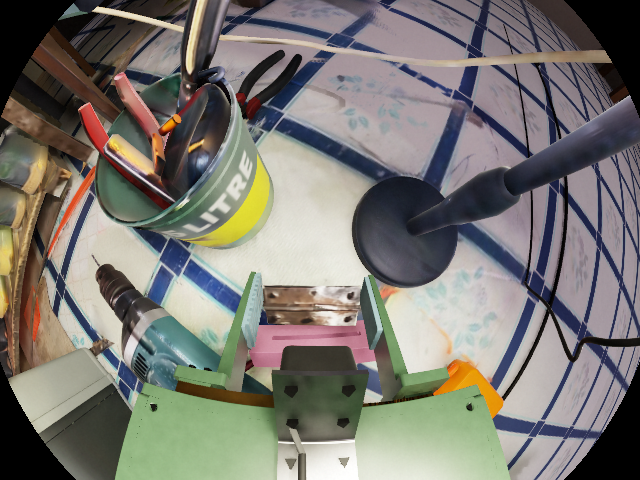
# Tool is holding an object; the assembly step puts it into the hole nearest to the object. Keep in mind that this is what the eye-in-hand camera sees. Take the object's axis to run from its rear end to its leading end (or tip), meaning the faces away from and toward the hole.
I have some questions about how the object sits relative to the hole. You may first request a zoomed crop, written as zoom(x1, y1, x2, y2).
zoom(220, 240, 390, 410)
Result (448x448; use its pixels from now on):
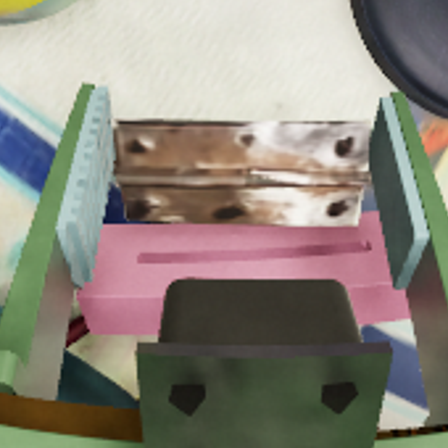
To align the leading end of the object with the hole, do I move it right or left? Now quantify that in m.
right, 0.003 m
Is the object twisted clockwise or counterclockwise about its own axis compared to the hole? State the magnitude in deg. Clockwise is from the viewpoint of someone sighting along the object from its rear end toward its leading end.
0°
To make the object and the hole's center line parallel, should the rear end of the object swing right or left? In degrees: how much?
left, 6°
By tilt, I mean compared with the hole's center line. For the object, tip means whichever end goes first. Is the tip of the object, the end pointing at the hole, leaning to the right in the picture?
No
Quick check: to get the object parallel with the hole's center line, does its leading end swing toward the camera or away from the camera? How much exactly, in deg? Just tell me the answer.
toward, 1°
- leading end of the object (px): (242, 224)
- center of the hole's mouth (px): (253, 254)
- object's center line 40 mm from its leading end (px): (249, 119)
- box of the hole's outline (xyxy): [138, 241, 370, 263]
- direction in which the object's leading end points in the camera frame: [-0.06, 0.90, 0.43]
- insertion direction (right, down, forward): [0.04, 0.91, 0.41]
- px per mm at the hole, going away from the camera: 2.3
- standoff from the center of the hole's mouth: 0.015 m
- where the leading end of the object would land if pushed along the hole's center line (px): (245, 256)
